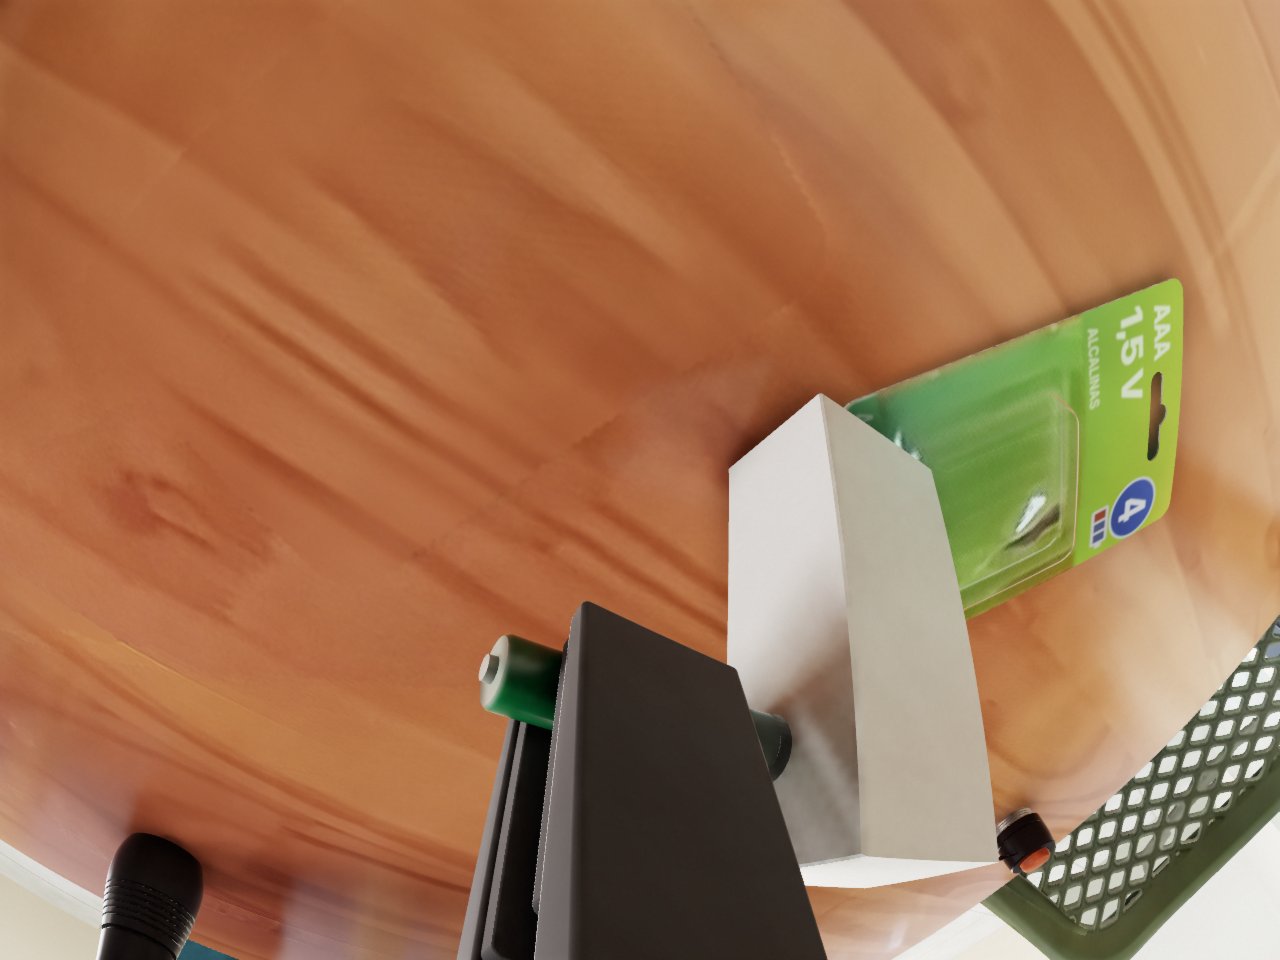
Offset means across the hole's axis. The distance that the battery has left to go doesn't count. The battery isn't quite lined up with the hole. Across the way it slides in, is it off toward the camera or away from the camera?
away
